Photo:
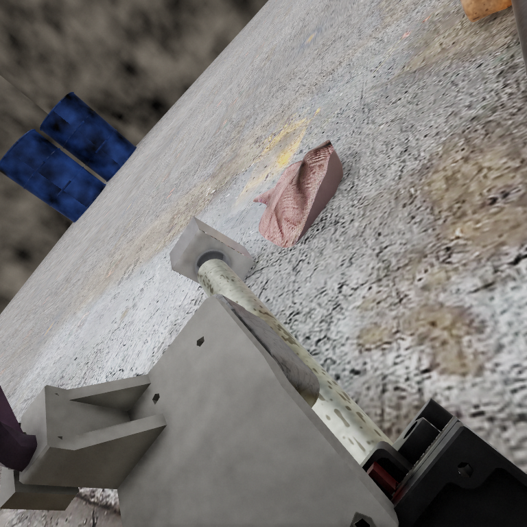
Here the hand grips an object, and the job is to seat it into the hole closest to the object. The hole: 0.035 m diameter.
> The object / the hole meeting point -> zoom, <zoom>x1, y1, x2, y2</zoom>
<zoom>160, 220, 260, 320</zoom>
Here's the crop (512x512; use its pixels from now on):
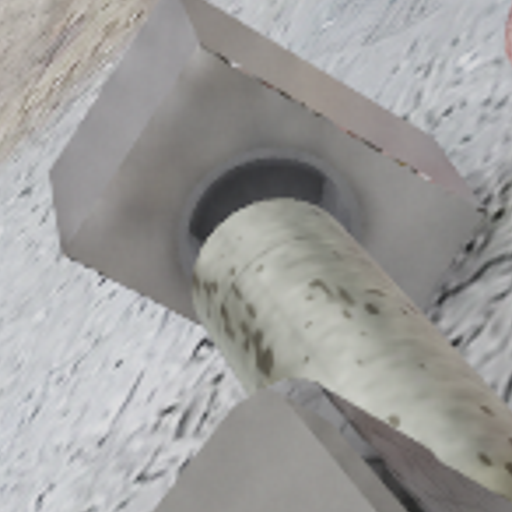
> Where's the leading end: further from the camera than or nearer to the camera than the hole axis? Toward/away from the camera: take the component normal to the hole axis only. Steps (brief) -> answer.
Leading end at [275, 279], hole at [270, 235]
Gap along the axis ≈ 25.4 mm
Pushed straight in, it lands at [255, 230]
Its miss has a component of 10.1 px nearer to the camera
Scale that way ≈ 4.31 px/mm
Offset = 10.1 / 4.31 = 2.3 mm
Final answer: Nearer
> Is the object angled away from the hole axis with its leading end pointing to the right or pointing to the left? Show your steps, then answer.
Leading end at [275, 279]
50 mm back along its center line: [354, 381]
If it were straight, that would be at [322, 394]
The difference has a component of 34.8 px to the right
At about 5.72 px/mm, that's 34.8 / 5.72 = 6.1 mm
Its tail end leans asin(6.1 / 50) = 7° that way, so its leading end points to the left
Final answer: Left
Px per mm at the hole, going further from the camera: 4.3
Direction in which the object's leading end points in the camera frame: [-0.40, -0.33, 0.85]
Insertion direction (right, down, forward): [-0.29, -0.38, 0.88]
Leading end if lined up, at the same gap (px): [291, 283]
